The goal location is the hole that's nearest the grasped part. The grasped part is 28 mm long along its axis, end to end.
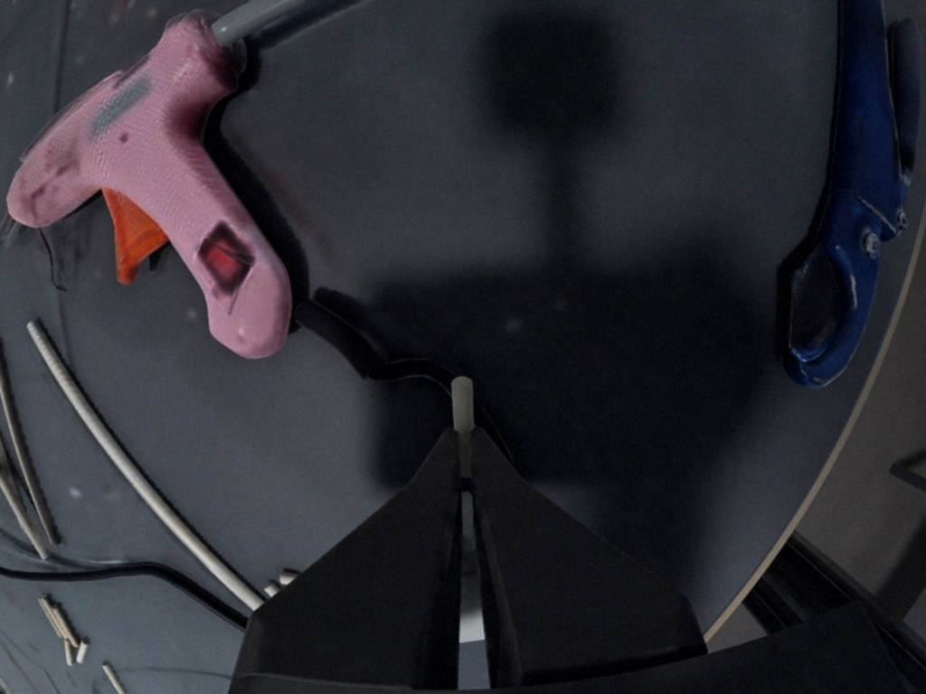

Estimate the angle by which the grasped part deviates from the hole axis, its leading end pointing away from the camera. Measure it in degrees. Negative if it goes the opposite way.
19.6
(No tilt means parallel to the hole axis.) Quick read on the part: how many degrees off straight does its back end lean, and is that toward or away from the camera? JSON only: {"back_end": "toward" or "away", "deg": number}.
{"back_end": "toward", "deg": 19.6}
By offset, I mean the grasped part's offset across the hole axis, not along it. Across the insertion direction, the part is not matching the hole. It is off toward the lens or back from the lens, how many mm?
Back from the lens, 3.6 mm.
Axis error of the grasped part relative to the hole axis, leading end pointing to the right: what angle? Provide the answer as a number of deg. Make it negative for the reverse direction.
6.4
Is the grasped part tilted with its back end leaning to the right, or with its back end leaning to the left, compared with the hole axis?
left
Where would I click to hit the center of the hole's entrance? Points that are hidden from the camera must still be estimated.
x=458, y=543
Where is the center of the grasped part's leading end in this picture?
x=465, y=472
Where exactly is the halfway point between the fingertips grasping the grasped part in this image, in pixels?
x=464, y=446
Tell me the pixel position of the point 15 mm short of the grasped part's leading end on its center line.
x=463, y=427
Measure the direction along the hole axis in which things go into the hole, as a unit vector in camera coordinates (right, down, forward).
[-0.10, 0.98, 0.15]
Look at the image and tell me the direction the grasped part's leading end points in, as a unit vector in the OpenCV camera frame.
[0.04, 0.88, 0.47]
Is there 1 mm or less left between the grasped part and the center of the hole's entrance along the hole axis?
no
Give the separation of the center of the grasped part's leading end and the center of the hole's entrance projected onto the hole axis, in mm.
19.5
